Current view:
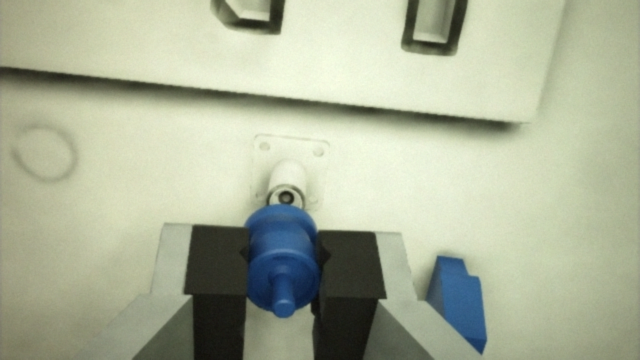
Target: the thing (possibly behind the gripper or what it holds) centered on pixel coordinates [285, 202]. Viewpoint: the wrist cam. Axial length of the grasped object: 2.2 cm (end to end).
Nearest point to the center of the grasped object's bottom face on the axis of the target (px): [281, 235]

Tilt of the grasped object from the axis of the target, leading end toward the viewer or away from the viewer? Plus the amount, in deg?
3 deg toward

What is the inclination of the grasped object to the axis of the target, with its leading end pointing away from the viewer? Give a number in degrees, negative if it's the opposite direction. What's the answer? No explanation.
-3
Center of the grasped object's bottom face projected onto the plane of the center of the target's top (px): [283, 202]

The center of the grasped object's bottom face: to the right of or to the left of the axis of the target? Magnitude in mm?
0.4 mm left

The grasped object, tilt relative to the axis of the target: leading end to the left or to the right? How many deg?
5 deg left

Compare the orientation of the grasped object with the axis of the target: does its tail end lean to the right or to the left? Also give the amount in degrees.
5 deg right
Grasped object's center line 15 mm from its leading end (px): [282, 282]
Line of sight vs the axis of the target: 26 deg
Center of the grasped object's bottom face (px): [279, 235]
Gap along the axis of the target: 14.1 mm
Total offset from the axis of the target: 0.4 mm
